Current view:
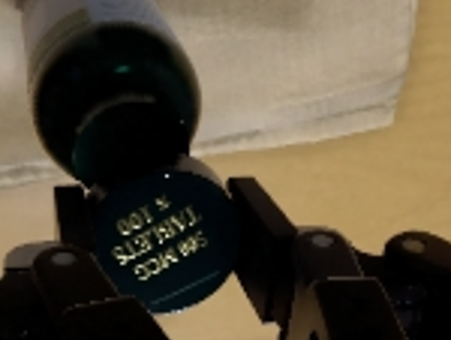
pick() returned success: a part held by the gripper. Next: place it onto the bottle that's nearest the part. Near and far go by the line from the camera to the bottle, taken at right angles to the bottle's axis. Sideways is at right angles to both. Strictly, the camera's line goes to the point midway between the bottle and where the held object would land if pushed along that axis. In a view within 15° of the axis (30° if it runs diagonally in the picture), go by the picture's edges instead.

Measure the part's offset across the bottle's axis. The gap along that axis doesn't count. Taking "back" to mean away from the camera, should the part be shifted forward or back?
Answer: forward
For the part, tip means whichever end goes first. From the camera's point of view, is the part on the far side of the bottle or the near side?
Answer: The far side
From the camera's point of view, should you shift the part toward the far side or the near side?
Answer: The near side
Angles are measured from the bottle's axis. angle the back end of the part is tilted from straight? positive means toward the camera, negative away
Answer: +12°
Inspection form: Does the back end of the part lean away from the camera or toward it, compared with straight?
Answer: The back end leans 12° toward the camera.
